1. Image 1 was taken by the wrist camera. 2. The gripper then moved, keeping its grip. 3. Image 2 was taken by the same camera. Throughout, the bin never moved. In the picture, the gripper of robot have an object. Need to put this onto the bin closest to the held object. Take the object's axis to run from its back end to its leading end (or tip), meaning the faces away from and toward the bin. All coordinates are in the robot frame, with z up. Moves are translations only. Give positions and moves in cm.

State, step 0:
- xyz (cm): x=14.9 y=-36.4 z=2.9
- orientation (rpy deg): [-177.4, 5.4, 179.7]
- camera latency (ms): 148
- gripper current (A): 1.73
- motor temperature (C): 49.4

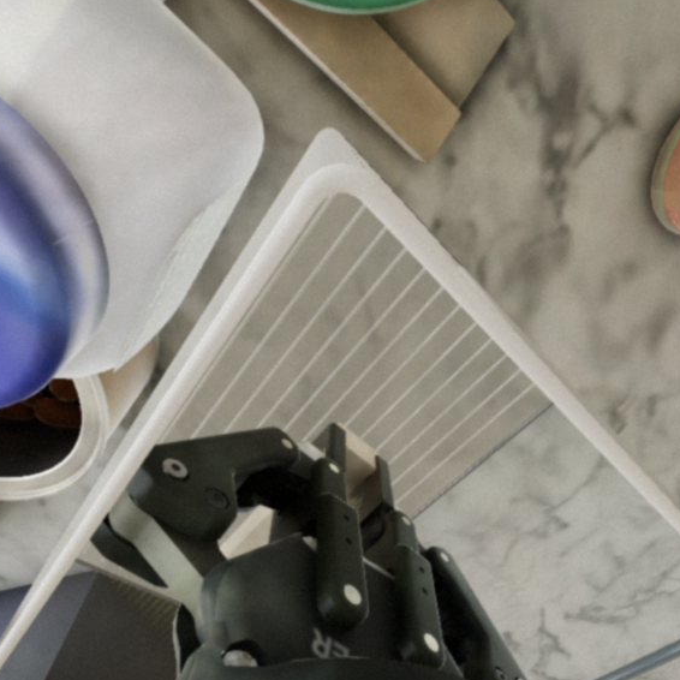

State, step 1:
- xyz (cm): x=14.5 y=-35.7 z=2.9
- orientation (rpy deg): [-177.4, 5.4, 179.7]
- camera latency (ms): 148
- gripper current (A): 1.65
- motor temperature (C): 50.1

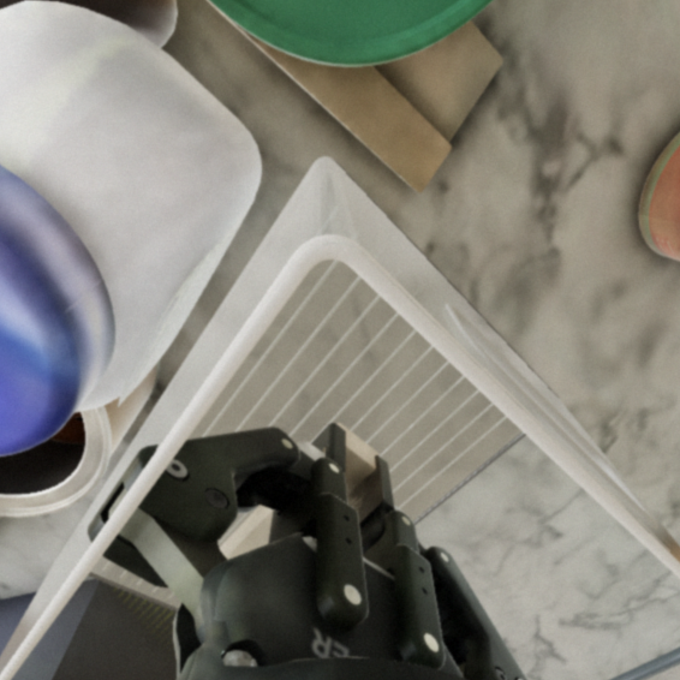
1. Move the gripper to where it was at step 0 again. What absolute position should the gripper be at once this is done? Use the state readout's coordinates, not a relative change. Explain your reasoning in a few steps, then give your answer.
Now at x=14.5 y=-35.7 z=2.9
Move by x=0.4 y=-0.7 z=0.0
x: 14.5 + 0.4 = 14.9
y: -35.7 - 0.7 = -36.4
z: 2.9 + 0.0 = 2.9
Final answer: x=14.9 y=-36.4 z=2.9
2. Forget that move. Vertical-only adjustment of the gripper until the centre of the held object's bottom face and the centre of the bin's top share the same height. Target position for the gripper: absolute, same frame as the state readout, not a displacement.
x=14.5 y=-35.7 z=1.0
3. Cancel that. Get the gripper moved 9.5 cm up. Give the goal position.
x=14.5 y=-35.7 z=12.4
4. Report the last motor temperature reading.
50.1 C
